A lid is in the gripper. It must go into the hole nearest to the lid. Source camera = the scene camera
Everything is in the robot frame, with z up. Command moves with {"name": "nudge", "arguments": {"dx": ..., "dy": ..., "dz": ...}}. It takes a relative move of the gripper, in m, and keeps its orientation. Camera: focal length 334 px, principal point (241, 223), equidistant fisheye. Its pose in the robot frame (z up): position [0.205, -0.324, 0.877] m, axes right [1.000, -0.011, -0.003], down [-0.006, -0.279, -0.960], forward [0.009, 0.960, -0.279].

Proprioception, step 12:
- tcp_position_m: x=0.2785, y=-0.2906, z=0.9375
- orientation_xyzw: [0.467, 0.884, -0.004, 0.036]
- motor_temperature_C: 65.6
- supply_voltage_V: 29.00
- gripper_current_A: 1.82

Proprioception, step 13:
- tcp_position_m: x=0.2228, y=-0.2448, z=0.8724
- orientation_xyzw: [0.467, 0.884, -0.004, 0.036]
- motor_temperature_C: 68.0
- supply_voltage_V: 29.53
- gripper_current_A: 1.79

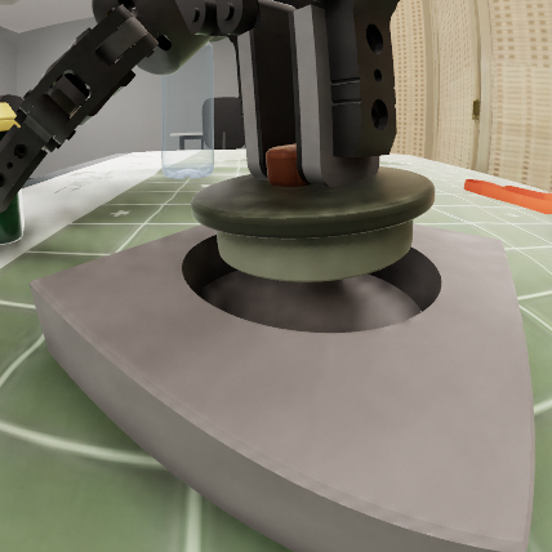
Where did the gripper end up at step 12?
x=0.2785, y=-0.2906, z=0.9375
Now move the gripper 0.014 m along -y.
{"name": "nudge", "arguments": {"dx": 0.0000, "dy": -0.0140, "dz": 0.0000}}
